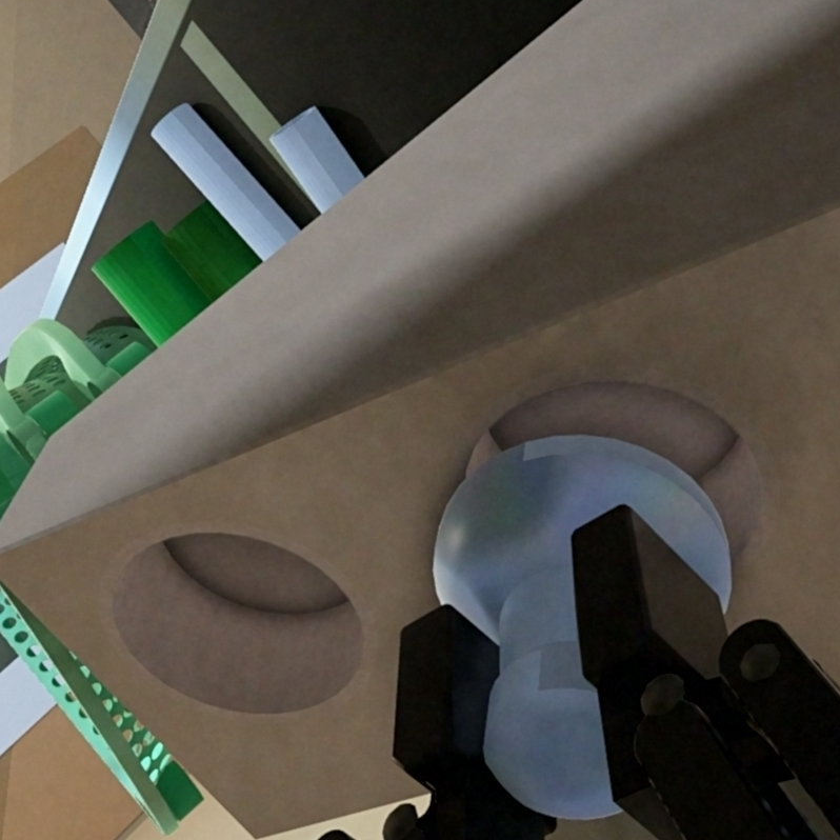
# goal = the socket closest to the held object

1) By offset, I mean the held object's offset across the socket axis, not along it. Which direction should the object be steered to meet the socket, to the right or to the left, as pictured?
It should be steered to the right.

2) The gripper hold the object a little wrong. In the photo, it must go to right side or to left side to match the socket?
Right side

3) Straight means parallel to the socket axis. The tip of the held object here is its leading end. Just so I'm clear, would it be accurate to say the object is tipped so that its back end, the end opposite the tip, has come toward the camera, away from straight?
Yes

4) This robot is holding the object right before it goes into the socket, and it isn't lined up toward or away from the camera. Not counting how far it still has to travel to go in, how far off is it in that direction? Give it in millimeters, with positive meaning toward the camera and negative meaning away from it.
-6 mm
